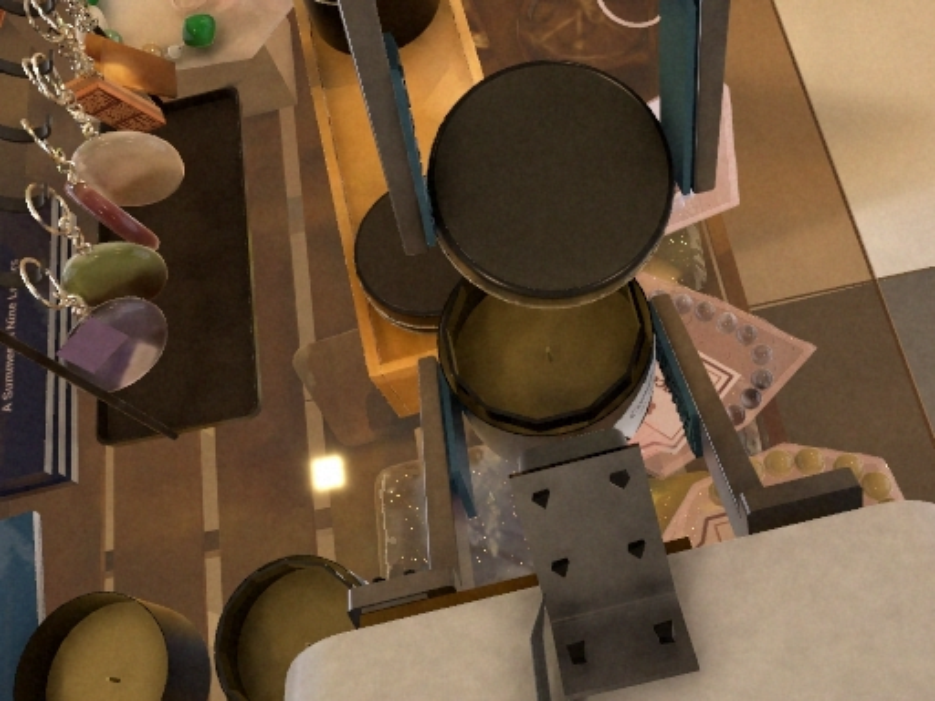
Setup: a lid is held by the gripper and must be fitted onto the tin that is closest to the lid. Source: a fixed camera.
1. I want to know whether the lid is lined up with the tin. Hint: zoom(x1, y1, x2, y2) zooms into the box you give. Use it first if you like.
zoom(270, 0, 840, 570)
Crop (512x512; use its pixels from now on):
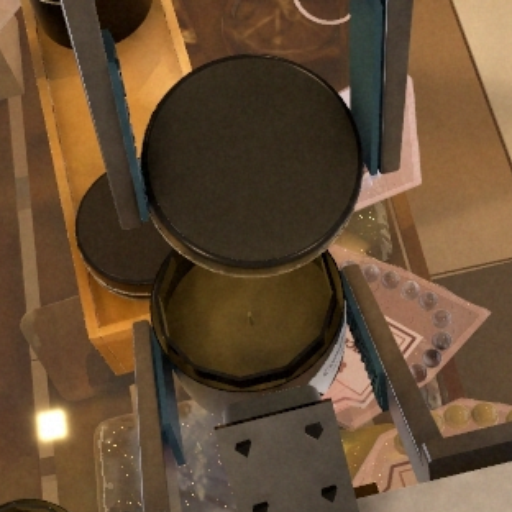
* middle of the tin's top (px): (243, 294)
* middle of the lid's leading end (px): (250, 168)
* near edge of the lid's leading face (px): (271, 276)
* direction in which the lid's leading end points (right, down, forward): [0.02, 0.15, 0.99]
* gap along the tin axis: 30.0 mm
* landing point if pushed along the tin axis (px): (259, 217)
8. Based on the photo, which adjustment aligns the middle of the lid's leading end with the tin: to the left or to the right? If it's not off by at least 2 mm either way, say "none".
left
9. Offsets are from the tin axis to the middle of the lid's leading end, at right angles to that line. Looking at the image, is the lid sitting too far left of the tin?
No
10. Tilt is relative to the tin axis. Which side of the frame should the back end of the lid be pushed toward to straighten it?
Left
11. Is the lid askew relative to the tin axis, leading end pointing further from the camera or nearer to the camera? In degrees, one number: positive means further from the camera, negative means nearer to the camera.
+16
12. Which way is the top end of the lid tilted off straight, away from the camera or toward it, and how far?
Toward the camera, 16 degrees
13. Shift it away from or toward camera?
Toward
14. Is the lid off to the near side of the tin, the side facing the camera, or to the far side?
far
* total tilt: 17°
